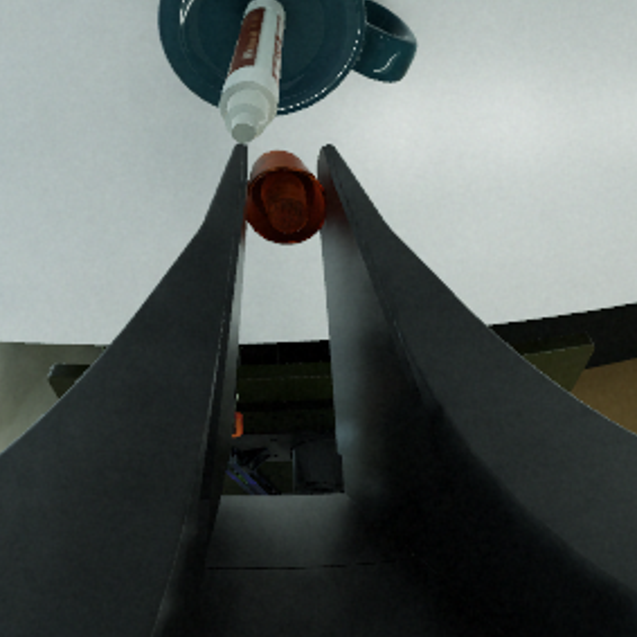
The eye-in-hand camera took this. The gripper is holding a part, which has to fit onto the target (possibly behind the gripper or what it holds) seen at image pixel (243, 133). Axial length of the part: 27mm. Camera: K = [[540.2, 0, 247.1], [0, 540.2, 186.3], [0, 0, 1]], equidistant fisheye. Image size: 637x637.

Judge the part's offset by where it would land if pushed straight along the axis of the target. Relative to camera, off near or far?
Far
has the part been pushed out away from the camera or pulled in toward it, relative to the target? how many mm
pushed out away from the camera, 6.4 mm
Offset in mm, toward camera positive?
-6.4 mm
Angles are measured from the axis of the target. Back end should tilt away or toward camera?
away
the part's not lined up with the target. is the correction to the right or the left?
to the left
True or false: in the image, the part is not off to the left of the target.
True
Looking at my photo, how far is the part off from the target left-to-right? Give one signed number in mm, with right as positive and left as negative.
+9.6 mm
